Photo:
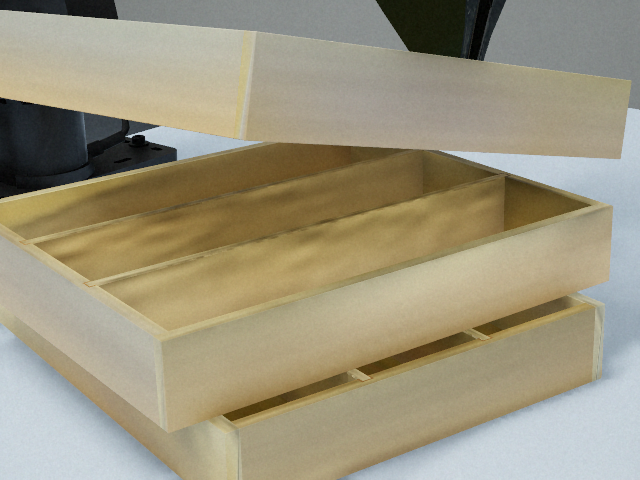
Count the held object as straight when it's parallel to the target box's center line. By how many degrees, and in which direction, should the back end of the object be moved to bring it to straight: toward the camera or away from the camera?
12.1°, toward the camera

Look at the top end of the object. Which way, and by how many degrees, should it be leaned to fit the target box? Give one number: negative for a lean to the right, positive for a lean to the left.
+8.1°

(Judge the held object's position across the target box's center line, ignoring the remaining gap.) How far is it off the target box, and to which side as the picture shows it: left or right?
10.3 mm to the right

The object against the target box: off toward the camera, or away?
away
